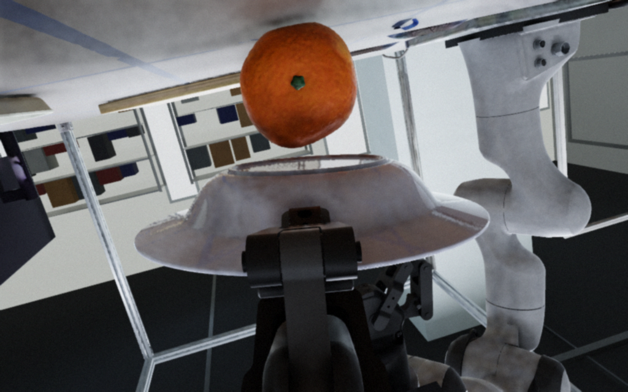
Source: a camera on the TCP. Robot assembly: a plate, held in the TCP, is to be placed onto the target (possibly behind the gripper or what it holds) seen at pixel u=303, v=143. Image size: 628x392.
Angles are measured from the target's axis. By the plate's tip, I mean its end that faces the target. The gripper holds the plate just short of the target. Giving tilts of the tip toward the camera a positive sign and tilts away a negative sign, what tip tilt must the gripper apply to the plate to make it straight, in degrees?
+5°

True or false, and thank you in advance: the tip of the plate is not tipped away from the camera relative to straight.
False

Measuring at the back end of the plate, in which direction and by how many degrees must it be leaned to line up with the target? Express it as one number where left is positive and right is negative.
-8°

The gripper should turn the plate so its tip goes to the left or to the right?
So the tip goes to the left.
